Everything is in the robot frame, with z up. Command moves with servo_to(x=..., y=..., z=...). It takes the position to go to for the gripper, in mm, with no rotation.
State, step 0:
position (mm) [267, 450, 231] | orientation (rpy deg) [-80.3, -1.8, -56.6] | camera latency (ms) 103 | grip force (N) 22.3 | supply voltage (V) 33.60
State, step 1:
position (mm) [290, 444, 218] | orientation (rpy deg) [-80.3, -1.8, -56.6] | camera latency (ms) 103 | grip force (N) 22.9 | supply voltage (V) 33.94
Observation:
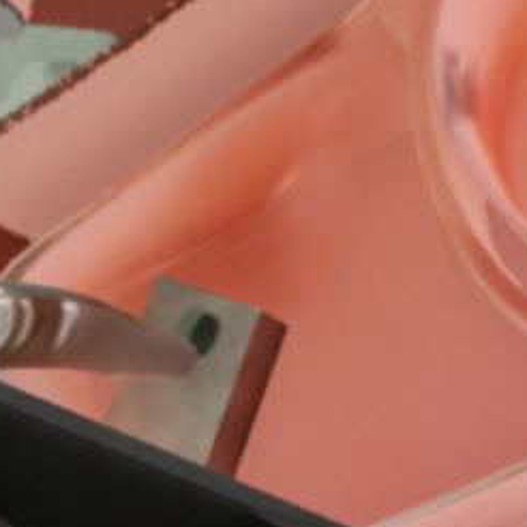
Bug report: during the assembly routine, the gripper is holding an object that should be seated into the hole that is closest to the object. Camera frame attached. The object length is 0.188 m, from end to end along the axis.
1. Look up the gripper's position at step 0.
[267, 450, 231]
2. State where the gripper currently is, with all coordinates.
[290, 444, 218]
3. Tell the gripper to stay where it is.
servo_to(x=290, y=444, z=218)
